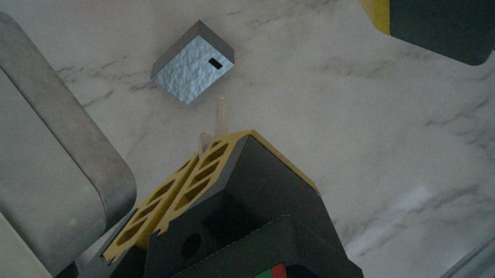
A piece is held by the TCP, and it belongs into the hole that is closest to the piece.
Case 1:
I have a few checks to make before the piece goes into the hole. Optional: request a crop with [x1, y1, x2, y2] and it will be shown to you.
[160, 20, 310, 170]
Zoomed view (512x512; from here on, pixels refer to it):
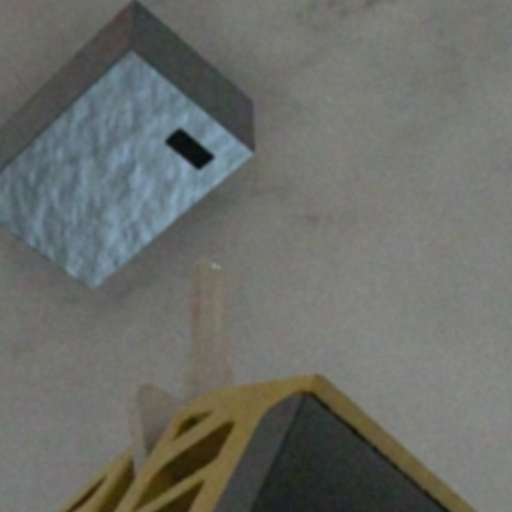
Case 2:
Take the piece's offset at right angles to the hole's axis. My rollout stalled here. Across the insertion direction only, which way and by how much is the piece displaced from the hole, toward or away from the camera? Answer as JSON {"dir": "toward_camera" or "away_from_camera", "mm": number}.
{"dir": "toward_camera", "mm": 3}
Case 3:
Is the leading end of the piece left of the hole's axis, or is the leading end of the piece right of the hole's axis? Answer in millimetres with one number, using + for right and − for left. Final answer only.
+3
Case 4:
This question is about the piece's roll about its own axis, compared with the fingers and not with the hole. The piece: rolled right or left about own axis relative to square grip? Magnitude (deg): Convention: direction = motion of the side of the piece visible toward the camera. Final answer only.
5.4° left
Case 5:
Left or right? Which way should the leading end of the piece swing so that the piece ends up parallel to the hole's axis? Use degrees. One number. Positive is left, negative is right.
-0.8
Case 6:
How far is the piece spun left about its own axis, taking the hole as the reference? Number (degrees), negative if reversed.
+2.0
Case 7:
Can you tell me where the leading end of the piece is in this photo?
(209, 264)
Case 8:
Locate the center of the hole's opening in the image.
(189, 149)
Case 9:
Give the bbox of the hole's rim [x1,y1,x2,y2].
[163, 126, 216, 171]
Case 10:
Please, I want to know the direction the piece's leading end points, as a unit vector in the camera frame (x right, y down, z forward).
[-0.06, -0.68, 0.74]
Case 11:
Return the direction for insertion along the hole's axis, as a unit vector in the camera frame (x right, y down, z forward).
[-0.04, -0.69, 0.73]
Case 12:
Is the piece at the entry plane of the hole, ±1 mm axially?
No
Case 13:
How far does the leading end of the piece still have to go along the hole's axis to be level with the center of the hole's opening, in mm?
30 mm
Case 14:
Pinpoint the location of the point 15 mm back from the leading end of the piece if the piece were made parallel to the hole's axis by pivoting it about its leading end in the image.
(208, 340)
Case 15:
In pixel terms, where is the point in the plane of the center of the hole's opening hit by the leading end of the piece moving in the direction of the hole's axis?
(210, 134)
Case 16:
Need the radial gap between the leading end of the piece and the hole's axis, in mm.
4
